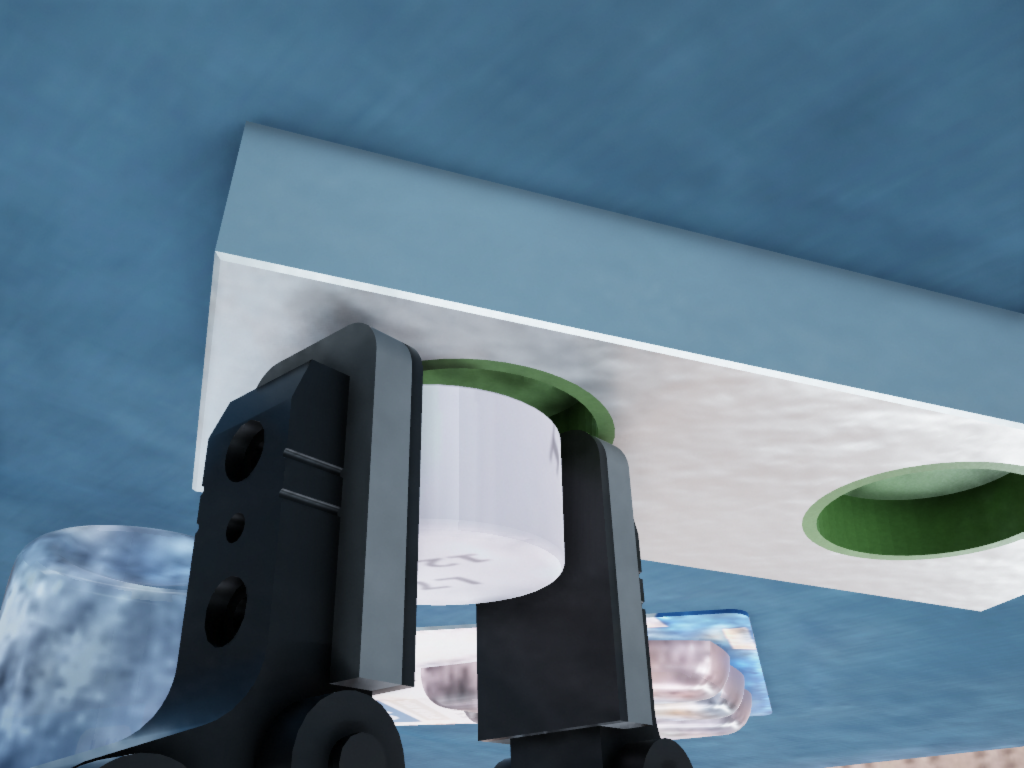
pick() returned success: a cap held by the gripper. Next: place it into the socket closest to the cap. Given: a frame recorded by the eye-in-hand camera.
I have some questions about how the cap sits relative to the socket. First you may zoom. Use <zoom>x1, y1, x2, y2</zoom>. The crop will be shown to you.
<zoom>180, 100, 730, 650</zoom>
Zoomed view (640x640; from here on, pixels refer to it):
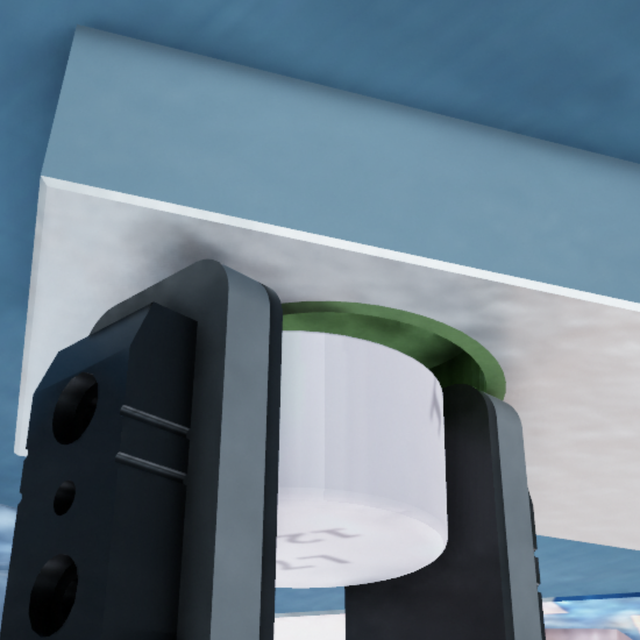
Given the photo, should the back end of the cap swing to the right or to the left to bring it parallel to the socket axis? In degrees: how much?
Left, 3°
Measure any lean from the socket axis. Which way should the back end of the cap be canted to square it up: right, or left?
It should be canted left.
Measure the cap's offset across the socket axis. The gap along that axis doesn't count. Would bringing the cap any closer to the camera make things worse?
Yes
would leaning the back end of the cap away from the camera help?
no
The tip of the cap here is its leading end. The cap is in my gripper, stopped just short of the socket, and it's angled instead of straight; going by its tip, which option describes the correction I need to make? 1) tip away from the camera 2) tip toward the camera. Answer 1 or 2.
1
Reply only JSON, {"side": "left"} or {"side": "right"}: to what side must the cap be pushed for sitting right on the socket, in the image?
{"side": "right"}
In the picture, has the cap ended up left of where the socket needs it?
Yes
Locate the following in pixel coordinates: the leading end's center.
(295, 396)
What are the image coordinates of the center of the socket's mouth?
(339, 388)
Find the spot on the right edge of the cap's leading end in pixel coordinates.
(441, 400)
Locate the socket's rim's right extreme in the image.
(485, 398)
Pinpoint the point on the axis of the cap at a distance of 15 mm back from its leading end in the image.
(290, 529)
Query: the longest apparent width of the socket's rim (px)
294 px
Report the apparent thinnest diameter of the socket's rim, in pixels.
136 px
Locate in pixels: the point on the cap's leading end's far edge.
(293, 449)
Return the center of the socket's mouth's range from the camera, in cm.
13.5 cm
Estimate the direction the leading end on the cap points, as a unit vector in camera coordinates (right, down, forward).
[0.00, -0.89, 0.46]
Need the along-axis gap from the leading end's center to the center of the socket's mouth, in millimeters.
6.0 mm
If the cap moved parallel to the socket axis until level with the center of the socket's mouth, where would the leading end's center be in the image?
(299, 348)
